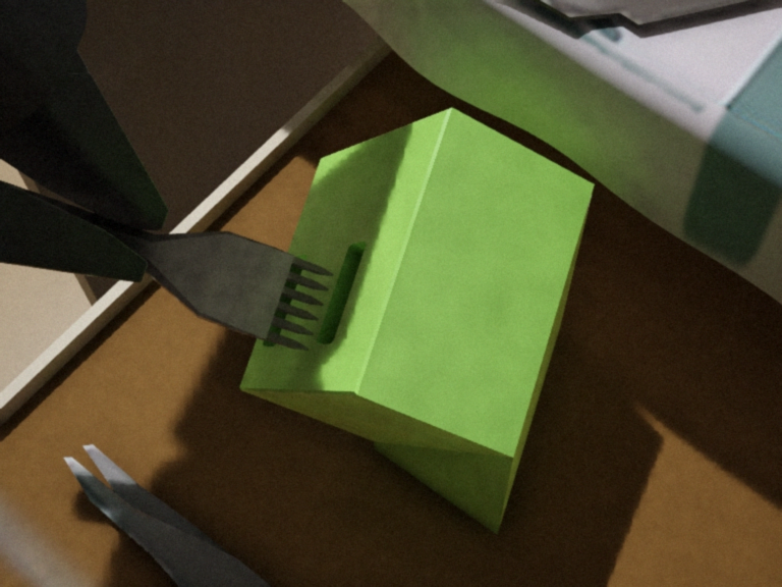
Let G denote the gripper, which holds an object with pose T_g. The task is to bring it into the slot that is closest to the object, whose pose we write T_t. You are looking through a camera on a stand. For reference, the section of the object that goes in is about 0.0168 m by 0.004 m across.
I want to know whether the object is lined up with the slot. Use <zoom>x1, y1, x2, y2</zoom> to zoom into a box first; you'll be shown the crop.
<zoom>50, 140, 450, 540</zoom>
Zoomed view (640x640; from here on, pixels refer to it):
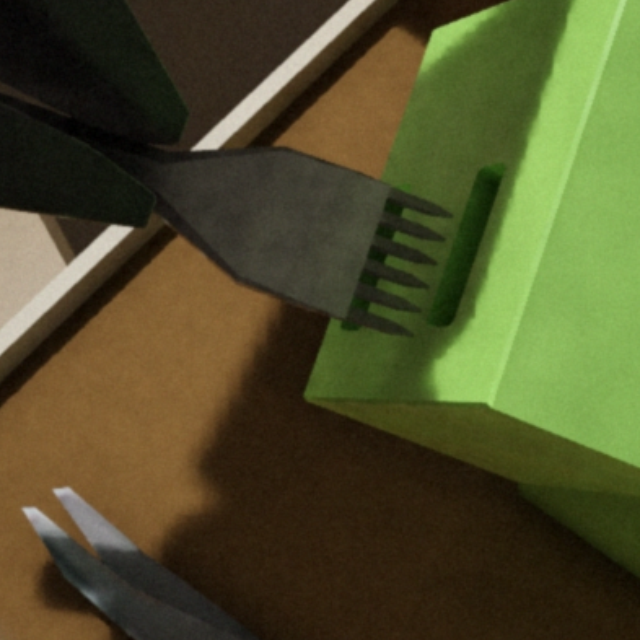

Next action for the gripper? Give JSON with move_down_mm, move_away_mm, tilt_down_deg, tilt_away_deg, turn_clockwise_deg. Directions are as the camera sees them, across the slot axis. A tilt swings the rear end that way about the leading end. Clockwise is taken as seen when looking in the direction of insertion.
{"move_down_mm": -4.8, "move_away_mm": 1.6, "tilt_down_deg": -4, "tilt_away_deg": -18, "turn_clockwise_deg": -3}

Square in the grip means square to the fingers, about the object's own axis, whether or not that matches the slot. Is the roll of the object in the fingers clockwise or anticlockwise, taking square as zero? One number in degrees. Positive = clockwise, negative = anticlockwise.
5.4
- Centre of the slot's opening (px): (466, 244)
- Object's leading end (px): (433, 275)
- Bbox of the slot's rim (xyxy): [424, 161, 508, 327]
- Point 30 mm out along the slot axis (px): (236, 143)
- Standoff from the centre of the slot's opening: 2.9 mm
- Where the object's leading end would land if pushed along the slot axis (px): (454, 284)
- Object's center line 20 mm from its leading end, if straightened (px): (279, 209)
